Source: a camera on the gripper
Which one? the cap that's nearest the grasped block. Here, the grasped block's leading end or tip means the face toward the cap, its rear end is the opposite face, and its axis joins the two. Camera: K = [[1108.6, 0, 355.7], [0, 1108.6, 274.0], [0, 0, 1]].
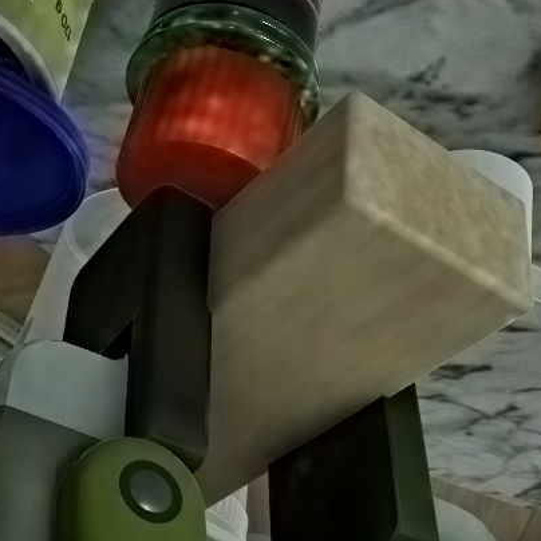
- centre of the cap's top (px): [200, 196]
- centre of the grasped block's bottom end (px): [240, 305]
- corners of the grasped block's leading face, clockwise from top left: [12, 390], [353, 82], [530, 198], [166, 452]
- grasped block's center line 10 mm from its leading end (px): [231, 372]
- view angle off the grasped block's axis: 53°
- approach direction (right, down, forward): [0.10, -0.83, 0.55]
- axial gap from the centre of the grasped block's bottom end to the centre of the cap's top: 1.6 cm
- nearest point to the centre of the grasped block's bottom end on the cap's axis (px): [178, 297]
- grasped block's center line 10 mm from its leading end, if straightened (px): [227, 376]
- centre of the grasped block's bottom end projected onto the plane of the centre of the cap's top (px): [258, 204]
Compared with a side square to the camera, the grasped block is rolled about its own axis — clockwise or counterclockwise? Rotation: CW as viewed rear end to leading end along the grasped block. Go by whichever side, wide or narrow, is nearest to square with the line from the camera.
clockwise
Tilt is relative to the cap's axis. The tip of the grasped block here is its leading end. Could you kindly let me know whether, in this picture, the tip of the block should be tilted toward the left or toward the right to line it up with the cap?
The tip should be tilted toward the right.
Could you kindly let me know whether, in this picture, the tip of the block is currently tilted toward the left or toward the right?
The tip is tilted toward the left.
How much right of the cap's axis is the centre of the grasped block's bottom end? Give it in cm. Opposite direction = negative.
0.8
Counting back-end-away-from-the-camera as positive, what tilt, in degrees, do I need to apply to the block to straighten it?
6 degrees
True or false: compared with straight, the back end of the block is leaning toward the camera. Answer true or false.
true
